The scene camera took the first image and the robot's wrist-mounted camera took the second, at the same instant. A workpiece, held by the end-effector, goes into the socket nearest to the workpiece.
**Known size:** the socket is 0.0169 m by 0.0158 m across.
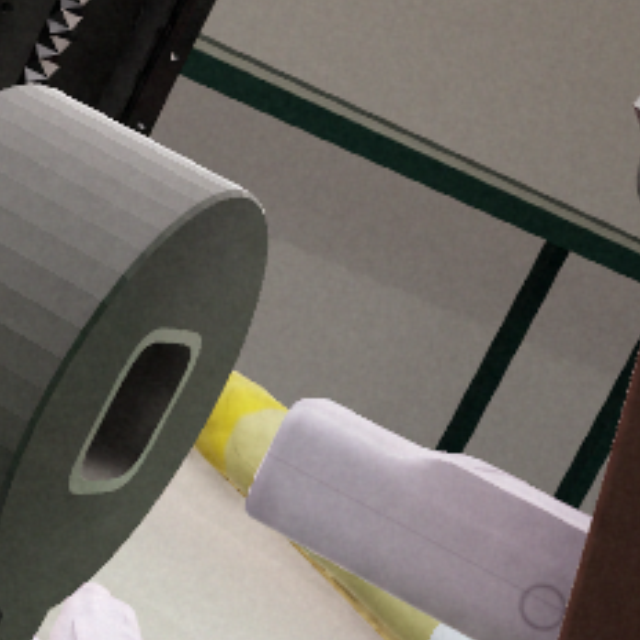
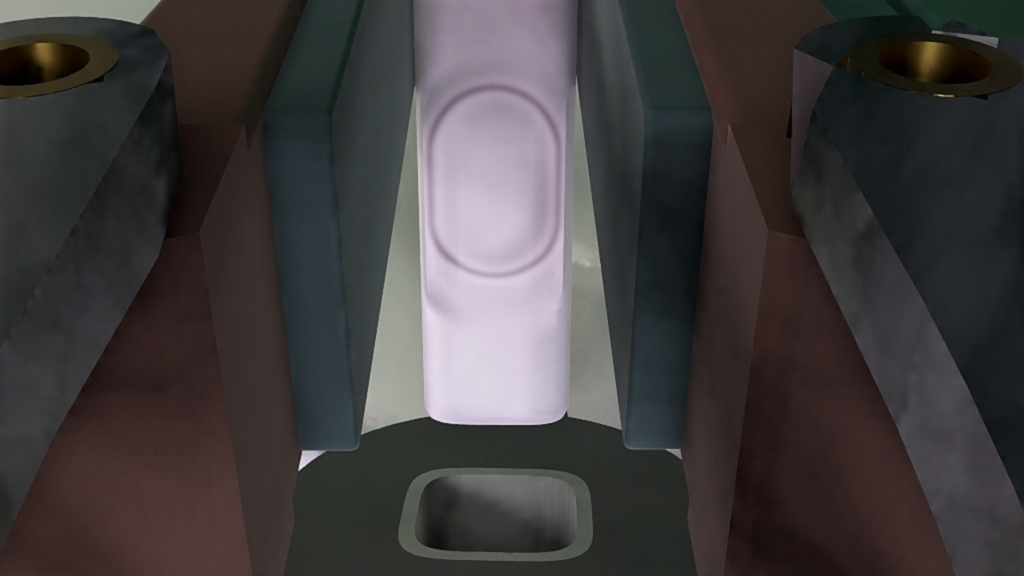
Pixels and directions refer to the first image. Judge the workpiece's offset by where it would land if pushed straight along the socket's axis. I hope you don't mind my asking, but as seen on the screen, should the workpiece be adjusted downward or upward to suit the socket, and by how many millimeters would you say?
Downward, 3.7 mm

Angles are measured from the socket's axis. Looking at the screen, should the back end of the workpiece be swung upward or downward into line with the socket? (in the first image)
downward
